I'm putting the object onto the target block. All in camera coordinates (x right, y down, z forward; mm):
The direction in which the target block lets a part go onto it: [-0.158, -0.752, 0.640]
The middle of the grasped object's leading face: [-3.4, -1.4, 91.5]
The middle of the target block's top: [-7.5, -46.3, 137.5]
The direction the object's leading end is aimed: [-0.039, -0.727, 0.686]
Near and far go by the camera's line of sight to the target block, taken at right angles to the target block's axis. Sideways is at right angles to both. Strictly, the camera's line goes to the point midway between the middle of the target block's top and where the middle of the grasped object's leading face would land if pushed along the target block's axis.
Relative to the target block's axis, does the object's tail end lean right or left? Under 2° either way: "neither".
Left
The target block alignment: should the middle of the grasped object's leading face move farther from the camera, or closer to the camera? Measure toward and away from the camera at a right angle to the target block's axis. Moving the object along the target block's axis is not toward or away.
Farther
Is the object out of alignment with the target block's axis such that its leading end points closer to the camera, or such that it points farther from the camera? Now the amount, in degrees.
Farther, 4°
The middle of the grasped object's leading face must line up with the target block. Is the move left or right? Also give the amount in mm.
Right, 5.2 mm
